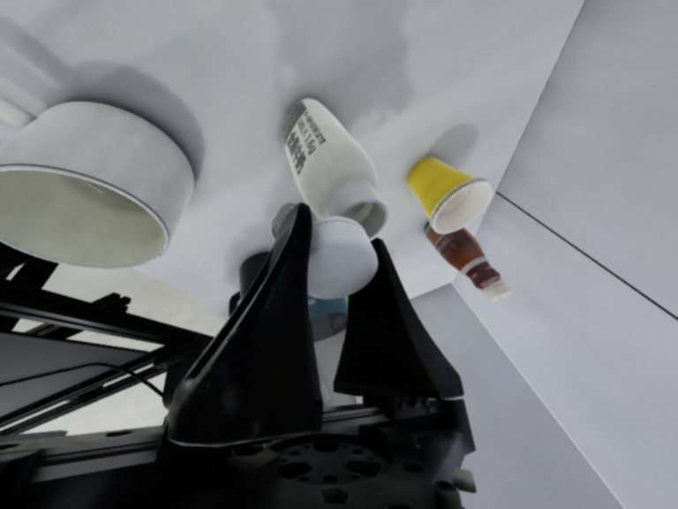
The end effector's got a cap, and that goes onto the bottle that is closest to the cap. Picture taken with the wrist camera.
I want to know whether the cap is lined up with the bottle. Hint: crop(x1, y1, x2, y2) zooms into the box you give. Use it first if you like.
crop(180, 80, 420, 320)
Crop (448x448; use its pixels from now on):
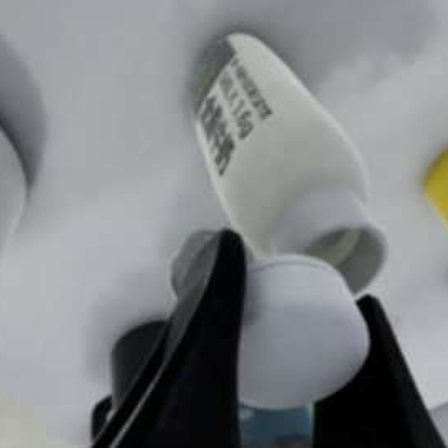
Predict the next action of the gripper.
Swing the cap's rear end 10° to the far side, pivoting on its leading end. Move the cap 21 mm right and 8 mm to the far side. Then guide it straight on.
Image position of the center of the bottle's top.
(338, 268)
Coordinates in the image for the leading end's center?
(281, 316)
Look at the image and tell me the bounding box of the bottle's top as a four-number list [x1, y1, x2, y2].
[287, 222, 387, 306]
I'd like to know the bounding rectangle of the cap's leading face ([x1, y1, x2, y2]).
[209, 254, 349, 365]
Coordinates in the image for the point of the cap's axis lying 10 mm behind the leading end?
(289, 341)
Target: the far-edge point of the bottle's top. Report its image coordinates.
(349, 299)
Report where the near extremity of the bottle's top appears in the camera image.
(325, 229)
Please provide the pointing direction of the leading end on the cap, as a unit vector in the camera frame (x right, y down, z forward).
[-0.22, -0.66, 0.72]
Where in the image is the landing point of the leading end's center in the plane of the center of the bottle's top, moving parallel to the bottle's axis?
(268, 280)
